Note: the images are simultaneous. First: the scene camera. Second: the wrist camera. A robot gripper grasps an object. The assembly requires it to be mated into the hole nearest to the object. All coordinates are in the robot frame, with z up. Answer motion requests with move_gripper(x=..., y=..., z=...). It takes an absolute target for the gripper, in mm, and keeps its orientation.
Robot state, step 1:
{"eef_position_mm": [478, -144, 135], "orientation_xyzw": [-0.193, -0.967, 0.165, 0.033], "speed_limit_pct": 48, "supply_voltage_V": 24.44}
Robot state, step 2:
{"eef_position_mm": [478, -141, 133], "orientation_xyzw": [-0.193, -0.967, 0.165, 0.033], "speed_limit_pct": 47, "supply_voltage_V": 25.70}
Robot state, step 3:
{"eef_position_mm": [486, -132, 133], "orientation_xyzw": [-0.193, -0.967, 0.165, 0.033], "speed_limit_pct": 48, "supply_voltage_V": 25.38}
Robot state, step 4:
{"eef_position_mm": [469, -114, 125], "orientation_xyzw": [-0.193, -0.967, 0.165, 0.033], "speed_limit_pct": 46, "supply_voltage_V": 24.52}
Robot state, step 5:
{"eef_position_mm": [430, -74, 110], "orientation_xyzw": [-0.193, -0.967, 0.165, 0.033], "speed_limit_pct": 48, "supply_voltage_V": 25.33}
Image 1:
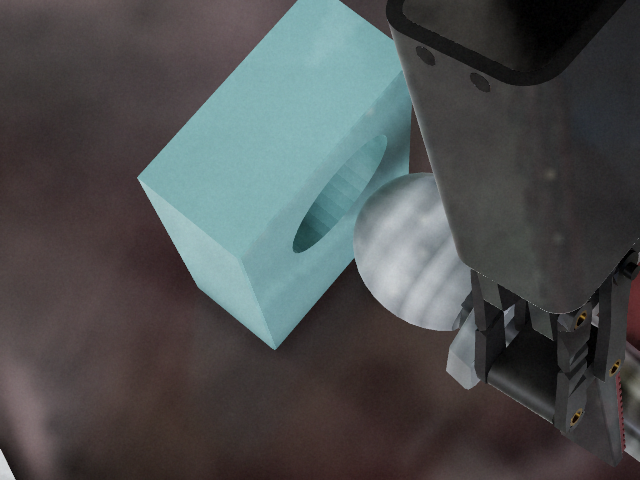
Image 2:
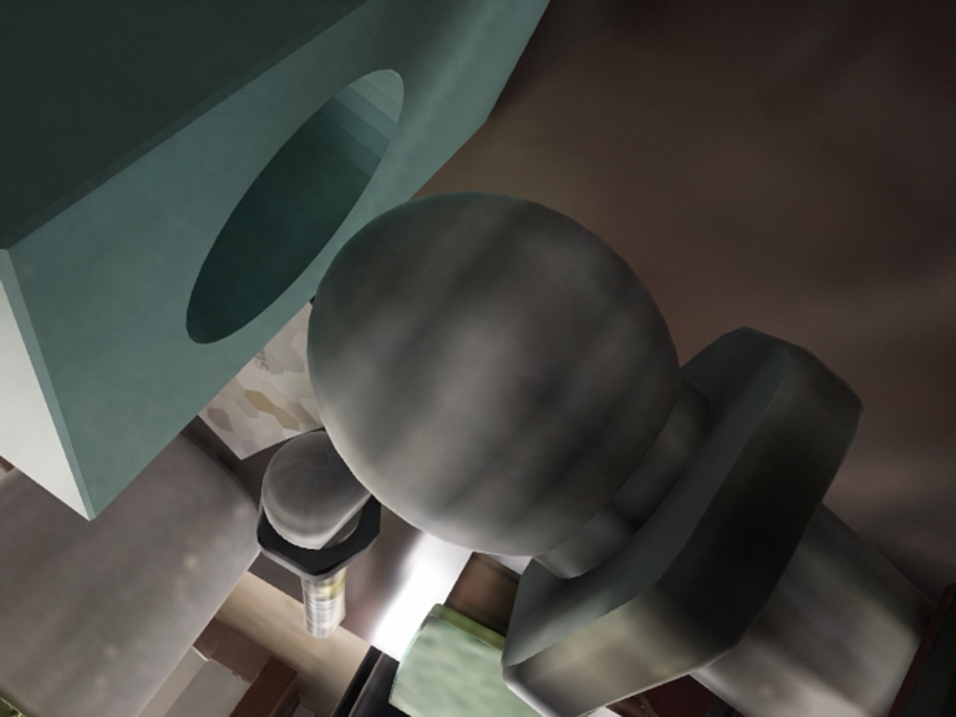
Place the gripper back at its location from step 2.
move_gripper(x=478, y=-141, z=133)
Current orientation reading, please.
[-0.193, -0.967, 0.165, 0.033]
